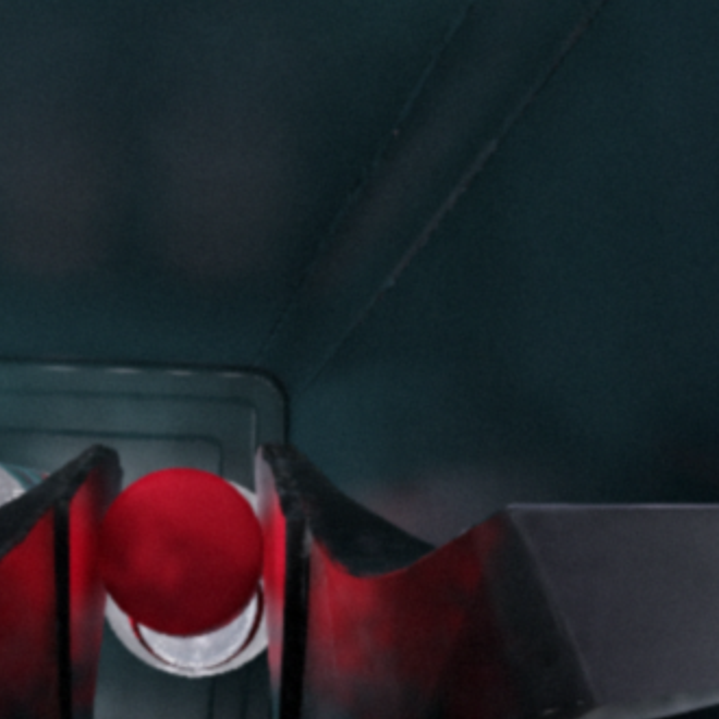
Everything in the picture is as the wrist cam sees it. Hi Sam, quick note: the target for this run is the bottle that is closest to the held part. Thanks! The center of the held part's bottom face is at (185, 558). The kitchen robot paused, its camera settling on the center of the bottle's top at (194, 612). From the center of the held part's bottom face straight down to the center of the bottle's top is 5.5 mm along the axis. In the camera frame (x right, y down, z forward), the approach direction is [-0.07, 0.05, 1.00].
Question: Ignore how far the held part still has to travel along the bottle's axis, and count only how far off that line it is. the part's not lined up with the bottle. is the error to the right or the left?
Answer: to the left
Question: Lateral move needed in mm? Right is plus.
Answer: 2 mm
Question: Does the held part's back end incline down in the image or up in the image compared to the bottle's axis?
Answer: Up
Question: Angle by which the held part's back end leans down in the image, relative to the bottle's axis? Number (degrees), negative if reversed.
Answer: -13
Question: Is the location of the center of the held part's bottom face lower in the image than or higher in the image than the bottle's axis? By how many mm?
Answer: Higher, 12 mm
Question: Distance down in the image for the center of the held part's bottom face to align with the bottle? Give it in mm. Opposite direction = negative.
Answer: +12
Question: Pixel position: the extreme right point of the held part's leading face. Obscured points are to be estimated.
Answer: (264, 557)
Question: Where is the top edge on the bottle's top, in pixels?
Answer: (194, 553)
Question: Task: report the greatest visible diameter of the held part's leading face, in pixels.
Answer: 158 px
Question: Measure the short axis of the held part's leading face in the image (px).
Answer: 154 px
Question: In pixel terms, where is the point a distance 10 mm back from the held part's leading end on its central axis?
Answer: (180, 550)
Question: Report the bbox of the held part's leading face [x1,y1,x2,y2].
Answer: [107, 482, 264, 638]
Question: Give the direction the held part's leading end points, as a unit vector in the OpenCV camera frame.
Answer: [0.00, 0.27, 0.96]
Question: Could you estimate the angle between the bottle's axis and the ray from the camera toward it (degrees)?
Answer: 9°
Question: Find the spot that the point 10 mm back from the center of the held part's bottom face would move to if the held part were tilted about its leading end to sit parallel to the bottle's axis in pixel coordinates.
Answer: (184, 563)
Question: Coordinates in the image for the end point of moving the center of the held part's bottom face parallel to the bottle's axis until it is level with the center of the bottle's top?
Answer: (185, 556)
